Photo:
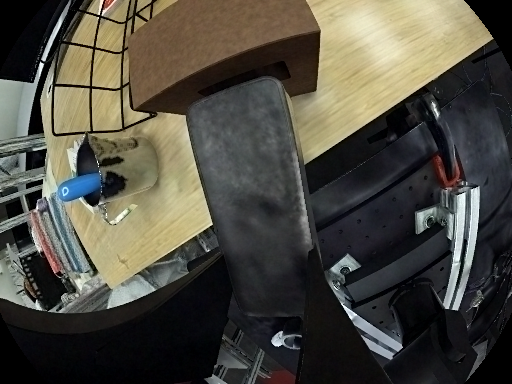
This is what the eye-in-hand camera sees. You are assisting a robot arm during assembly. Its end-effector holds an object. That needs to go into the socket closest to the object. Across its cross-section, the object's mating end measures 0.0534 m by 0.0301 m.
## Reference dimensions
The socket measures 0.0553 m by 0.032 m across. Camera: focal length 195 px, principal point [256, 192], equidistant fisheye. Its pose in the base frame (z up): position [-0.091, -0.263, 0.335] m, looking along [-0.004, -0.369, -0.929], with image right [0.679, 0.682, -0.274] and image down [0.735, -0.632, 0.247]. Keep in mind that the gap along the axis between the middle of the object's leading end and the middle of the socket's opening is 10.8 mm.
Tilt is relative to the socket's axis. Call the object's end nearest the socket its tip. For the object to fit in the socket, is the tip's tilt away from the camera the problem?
Yes

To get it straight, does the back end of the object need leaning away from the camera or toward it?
Away from the camera

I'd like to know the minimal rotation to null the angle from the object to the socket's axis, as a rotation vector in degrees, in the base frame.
[2, 3, 1]

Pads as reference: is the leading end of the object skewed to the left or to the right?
Left

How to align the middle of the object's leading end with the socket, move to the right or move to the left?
Right

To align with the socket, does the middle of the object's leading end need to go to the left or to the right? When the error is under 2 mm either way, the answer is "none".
Right

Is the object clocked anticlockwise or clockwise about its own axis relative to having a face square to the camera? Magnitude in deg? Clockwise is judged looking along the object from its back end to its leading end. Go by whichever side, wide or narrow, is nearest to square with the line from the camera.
Anticlockwise, 18°

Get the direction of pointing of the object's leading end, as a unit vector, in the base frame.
[-0.86, 0.51, -0.06]

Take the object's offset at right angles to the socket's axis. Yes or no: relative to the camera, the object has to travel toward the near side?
No

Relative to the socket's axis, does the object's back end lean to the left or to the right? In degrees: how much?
Left, 1°

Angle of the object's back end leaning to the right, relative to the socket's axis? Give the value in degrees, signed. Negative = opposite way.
-1

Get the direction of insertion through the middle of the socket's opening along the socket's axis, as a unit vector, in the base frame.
[-0.86, 0.50, 0.00]

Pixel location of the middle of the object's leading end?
[235, 94]

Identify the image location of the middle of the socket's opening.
[244, 83]

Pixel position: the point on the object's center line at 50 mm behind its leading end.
[256, 185]

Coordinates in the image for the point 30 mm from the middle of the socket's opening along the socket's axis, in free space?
[256, 128]

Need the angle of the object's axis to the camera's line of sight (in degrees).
68°

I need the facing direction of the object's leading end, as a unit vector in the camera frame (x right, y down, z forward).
[-0.22, -0.97, -0.13]

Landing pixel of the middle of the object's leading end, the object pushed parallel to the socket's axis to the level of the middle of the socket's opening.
[231, 77]

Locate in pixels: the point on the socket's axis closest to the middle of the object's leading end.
[249, 98]

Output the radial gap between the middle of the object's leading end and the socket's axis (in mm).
15 mm
